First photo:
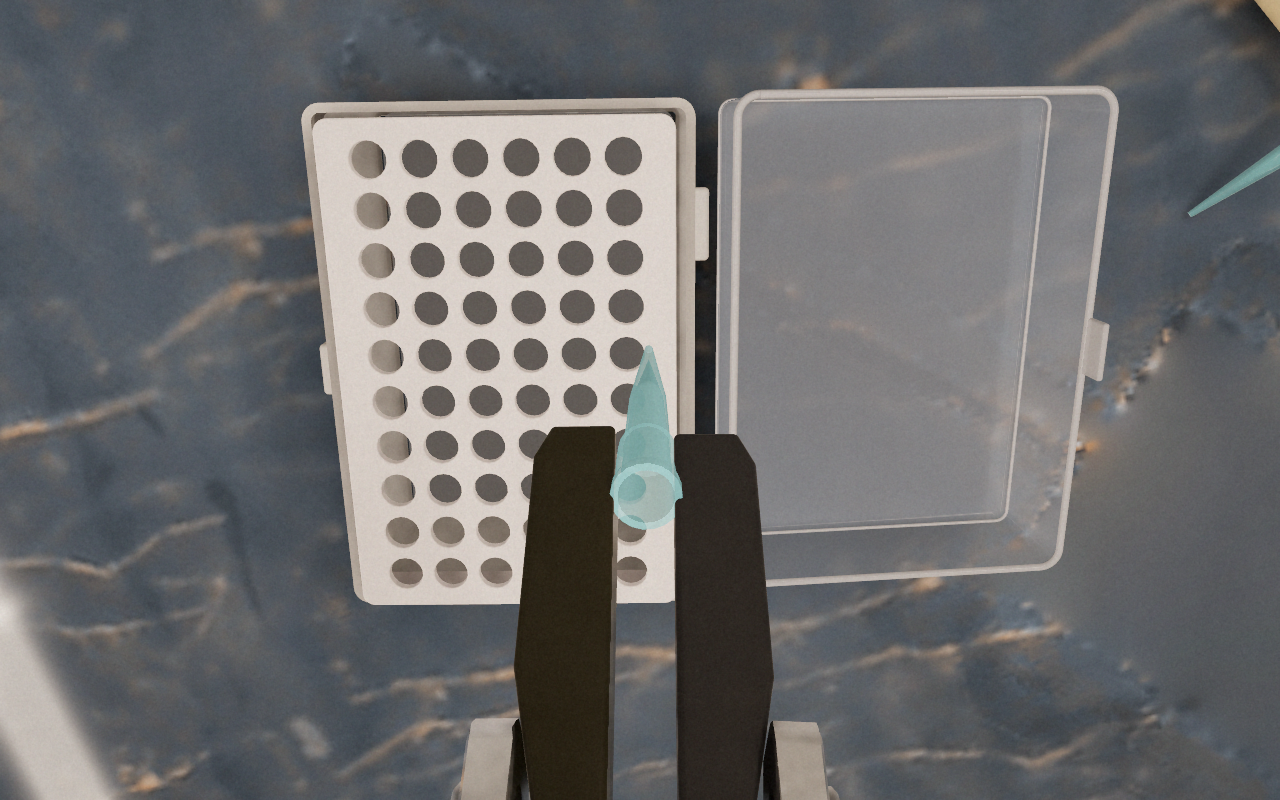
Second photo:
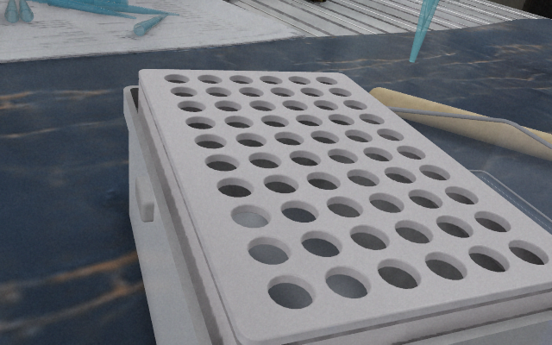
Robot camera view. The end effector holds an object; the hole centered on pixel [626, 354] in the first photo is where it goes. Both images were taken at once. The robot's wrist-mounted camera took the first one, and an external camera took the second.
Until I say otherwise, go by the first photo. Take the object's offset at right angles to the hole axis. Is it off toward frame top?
Yes
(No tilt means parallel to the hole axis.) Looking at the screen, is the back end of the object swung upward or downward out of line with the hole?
downward
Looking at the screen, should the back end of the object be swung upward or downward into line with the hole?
upward
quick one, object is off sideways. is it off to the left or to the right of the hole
to the right
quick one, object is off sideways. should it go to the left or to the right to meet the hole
to the left
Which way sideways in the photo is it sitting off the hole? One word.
right
